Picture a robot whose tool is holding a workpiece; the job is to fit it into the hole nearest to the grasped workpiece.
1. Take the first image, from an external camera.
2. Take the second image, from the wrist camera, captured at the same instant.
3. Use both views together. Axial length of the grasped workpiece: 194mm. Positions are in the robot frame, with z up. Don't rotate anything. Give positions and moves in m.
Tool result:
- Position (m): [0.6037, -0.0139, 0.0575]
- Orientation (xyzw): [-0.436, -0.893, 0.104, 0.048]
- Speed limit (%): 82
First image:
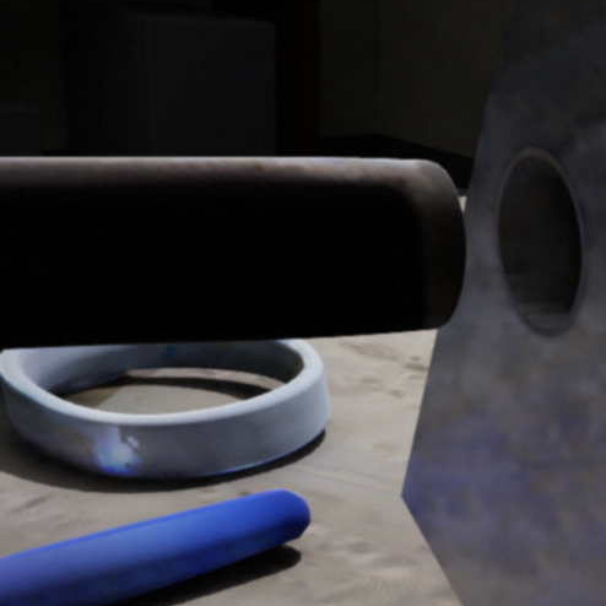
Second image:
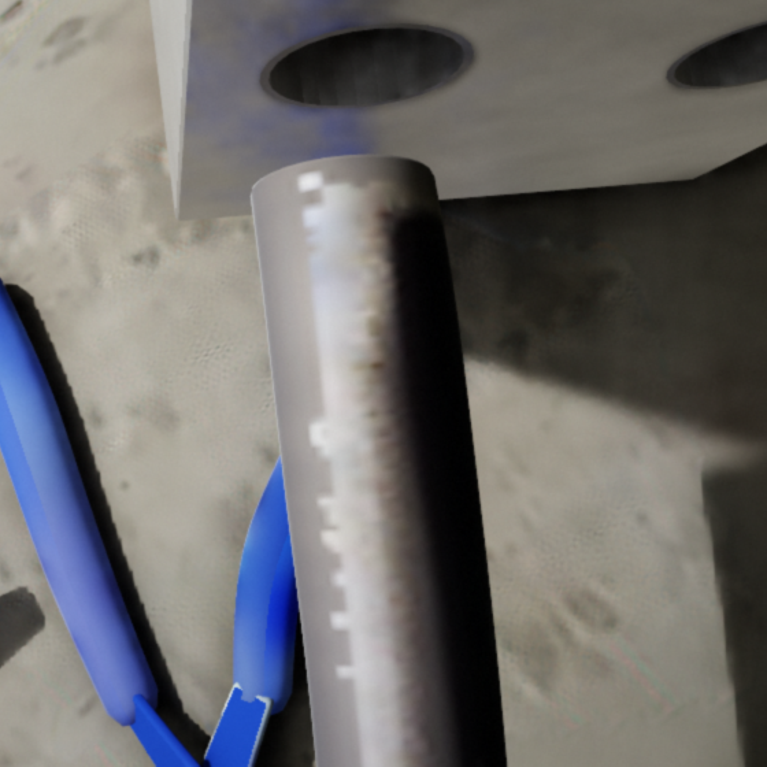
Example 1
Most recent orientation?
[-0.436, -0.893, 0.104, 0.048]
